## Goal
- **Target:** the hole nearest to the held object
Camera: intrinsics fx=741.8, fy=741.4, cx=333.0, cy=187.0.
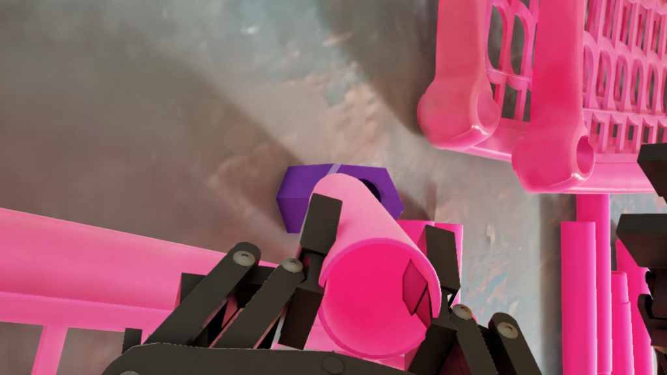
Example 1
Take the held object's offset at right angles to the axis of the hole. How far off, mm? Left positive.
13 mm
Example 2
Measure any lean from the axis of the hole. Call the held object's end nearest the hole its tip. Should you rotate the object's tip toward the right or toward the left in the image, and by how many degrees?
Toward the left, 4°
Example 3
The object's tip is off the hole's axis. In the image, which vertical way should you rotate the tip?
Down
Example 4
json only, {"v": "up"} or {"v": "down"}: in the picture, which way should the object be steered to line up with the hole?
{"v": "down"}
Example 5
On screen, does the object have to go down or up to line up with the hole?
Down
